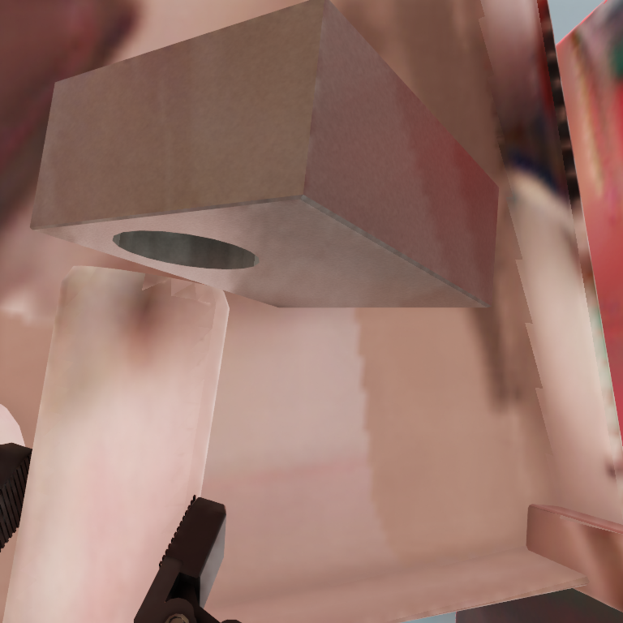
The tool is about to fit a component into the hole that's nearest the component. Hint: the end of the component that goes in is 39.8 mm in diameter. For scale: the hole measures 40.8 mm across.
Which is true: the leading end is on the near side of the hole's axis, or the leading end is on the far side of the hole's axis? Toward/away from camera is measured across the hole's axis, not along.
Near side
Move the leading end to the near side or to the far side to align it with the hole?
Far side
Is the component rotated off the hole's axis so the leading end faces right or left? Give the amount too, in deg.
1° right
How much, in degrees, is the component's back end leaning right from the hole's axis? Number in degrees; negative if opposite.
-1
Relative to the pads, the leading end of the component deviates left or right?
Left
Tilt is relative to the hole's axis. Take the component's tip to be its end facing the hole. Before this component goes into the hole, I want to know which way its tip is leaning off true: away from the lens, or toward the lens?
Toward the lens
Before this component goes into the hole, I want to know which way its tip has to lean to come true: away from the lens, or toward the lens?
Away from the lens
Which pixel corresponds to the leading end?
(150, 279)
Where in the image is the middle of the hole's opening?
(187, 251)
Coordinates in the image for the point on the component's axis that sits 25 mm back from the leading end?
(134, 382)
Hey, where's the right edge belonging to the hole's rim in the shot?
(260, 263)
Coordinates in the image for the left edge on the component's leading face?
(70, 267)
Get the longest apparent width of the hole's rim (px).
148
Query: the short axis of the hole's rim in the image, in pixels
31
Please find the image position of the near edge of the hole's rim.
(191, 234)
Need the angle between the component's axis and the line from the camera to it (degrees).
86
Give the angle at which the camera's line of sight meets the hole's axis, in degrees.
78
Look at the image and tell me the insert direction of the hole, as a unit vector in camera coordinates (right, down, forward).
[0.10, -0.98, 0.15]
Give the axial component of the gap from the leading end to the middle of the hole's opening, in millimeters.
13
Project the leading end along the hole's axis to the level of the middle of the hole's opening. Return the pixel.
(157, 228)
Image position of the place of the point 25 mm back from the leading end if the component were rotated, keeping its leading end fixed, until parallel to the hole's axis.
(135, 383)
